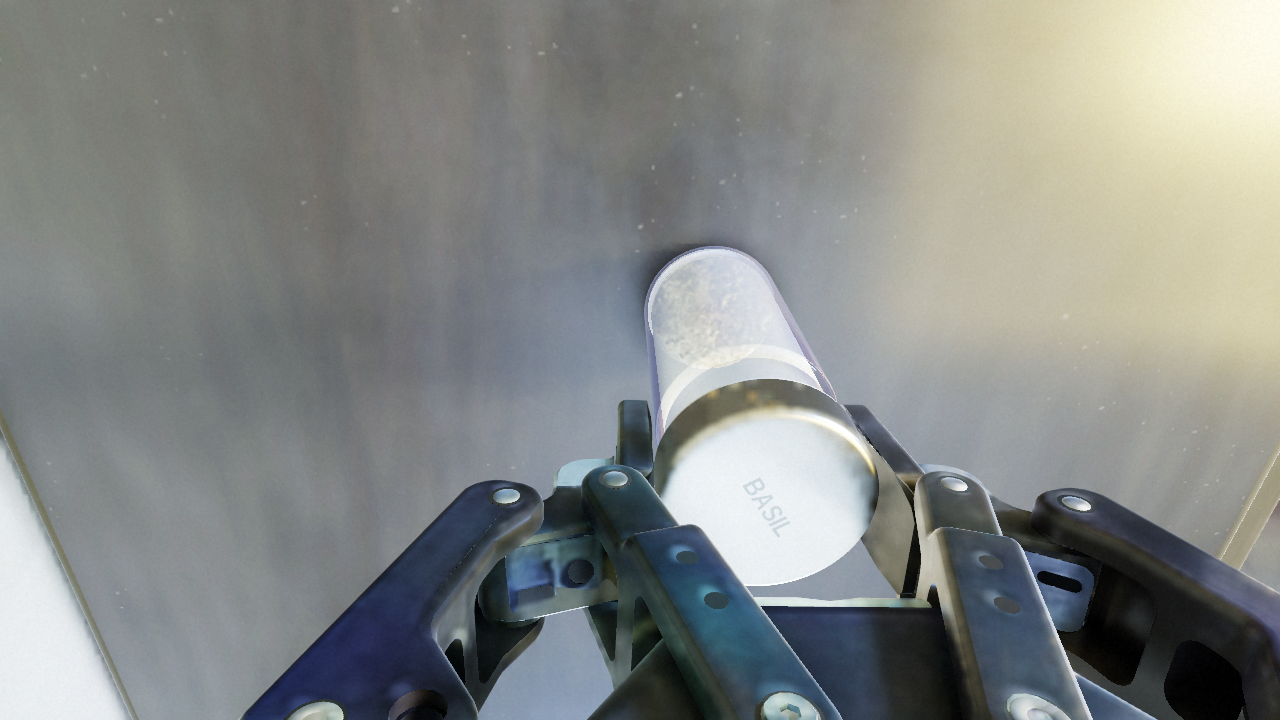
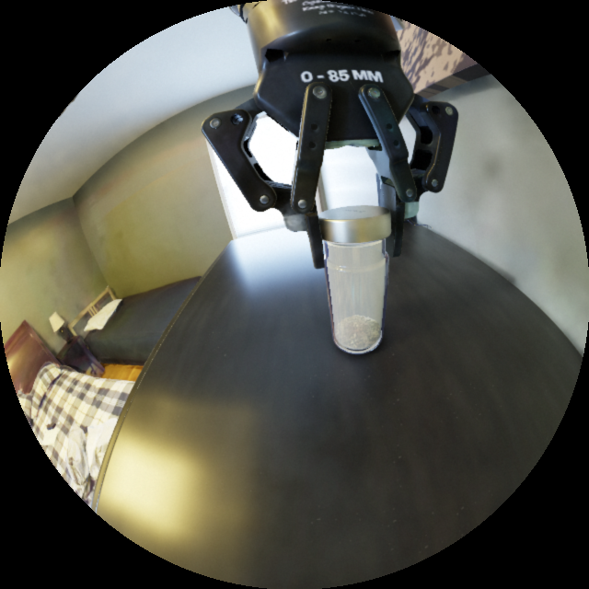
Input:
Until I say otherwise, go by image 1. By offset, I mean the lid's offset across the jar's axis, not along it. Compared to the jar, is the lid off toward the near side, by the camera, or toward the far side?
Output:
Toward the near side, 1 mm.
